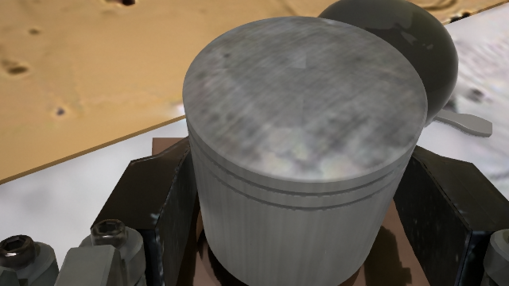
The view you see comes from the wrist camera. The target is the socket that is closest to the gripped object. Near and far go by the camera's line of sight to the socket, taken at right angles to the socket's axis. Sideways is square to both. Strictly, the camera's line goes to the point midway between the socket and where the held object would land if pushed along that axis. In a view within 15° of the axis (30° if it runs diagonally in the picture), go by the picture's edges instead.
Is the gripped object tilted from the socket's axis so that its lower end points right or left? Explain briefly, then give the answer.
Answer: Lower end at (288, 212)
50 mm back along its center line: (302, 95)
If it were straight, that would be at (331, 112)
The difference has a component of 34.0 px left
At about 4.42 px/mm, that's 34.0 / 4.42 = 7.7 mm
Its upper end leans asin(7.7 / 50) = 9° that way, so its lower end points right
Final answer: right
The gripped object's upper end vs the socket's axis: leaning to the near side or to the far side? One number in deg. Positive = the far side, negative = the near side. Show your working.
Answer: Lower end at (288, 212)
50 mm back along its center line: (302, 95)
If it were straight, that would be at (331, 112)
The difference has a component of 5.9 px to the far side
At about 3.23 px/mm, that's 5.9 / 3.23 = 1.8 mm
Its upper end leans asin(1.8 / 50) = 2° that way, so its lower end points to the near side
Final answer: 2
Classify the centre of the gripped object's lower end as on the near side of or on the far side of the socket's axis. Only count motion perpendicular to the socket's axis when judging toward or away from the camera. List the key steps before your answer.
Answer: Lower end at (288, 212), socket at (281, 231)
Gap along the axis ≈ 8.4 mm
Pushed straight in, it lands at (283, 223)
Its miss has a component of 7.7 px to the far side
Scale that way ≈ 2.73 px/mm
Offset = 7.7 / 2.73 = 2.8 mm
Final answer: far side
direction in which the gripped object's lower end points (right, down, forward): [0.00, 0.66, 0.75]
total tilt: 9°
